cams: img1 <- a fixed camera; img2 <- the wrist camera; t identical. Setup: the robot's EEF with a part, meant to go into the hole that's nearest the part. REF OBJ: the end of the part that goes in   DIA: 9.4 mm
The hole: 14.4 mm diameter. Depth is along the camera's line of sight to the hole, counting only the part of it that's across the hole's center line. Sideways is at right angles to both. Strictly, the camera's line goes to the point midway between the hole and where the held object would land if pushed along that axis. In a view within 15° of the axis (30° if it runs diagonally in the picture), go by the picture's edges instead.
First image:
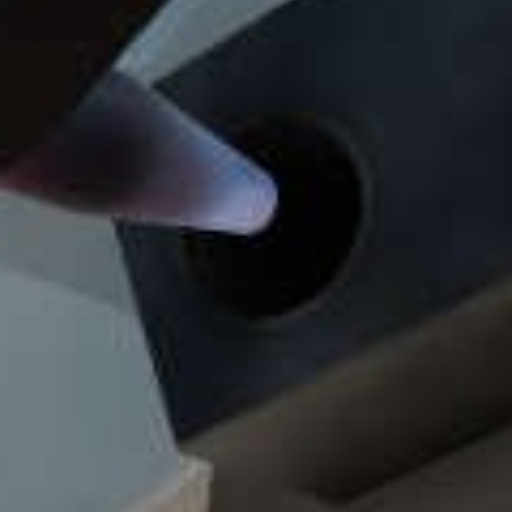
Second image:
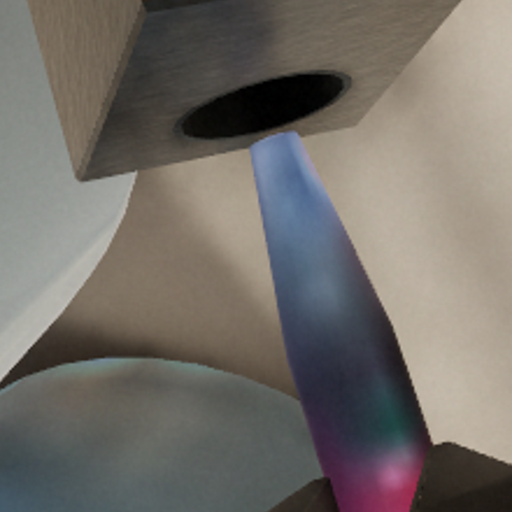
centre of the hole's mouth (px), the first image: [269, 217]
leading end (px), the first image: [250, 202]
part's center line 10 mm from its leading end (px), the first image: [165, 169]
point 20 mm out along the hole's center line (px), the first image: [103, 130]
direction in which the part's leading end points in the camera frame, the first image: [0.62, 0.15, 0.77]
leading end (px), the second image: [273, 140]
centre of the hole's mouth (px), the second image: [262, 107]
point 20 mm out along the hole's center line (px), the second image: [327, 329]
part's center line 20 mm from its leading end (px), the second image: [346, 363]
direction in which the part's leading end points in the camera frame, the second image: [-0.31, -0.95, 0.09]
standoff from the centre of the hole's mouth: 0.32 cm
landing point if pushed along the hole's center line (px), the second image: [263, 106]
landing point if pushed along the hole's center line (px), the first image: [273, 214]
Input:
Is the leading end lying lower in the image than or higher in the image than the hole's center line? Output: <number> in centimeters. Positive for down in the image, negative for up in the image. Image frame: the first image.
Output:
-0.03
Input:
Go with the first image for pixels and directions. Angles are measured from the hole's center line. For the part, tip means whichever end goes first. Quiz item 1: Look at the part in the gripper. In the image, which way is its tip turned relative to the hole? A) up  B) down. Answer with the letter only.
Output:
A
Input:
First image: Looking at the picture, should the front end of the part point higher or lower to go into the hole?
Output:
lower
